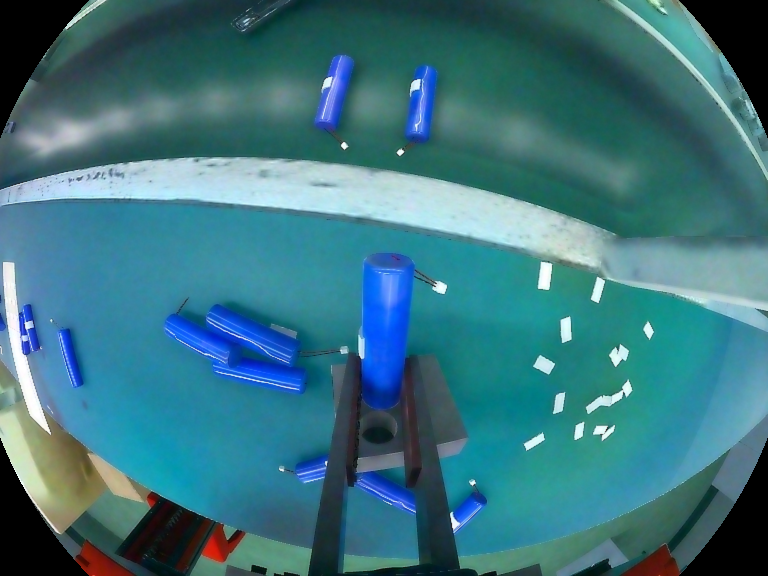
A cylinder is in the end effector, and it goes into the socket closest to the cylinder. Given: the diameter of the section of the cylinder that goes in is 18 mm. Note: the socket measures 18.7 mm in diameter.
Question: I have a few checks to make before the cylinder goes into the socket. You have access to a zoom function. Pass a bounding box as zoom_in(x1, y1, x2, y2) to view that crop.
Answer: zoom_in(280, 290, 540, 550)
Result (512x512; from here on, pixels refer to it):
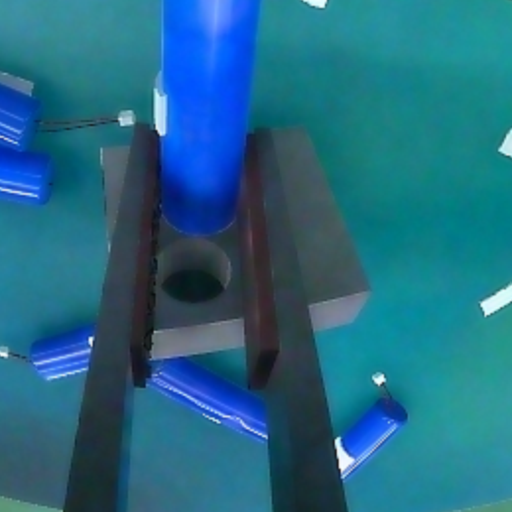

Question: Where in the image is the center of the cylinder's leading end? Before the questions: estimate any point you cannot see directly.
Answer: (199, 210)

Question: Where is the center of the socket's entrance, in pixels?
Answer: (193, 269)

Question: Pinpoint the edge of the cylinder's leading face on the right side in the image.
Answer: (237, 212)

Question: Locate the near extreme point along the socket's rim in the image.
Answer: (191, 303)

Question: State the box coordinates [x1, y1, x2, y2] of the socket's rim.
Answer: [154, 237, 231, 303]

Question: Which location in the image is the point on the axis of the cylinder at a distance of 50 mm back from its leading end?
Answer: (210, 26)

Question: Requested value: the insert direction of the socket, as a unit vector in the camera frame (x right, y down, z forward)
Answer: [-0.04, 0.82, 0.57]

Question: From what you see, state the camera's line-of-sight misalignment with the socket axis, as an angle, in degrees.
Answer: 27°

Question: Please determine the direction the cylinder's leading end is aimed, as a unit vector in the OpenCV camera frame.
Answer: [-0.05, 0.91, 0.42]

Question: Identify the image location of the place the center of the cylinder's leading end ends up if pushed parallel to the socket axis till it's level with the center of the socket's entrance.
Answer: (197, 237)

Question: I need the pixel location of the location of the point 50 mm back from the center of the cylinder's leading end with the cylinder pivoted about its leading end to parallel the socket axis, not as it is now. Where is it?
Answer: (207, 52)

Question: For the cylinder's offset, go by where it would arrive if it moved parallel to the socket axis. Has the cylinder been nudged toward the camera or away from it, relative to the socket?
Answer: Away from it

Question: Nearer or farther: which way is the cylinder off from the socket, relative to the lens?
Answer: Farther

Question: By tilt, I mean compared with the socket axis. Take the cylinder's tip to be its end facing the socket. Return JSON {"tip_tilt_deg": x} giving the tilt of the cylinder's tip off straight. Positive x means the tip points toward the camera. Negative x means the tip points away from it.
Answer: {"tip_tilt_deg": 10}

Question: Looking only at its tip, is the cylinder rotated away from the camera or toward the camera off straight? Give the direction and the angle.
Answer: Toward the camera, 10°
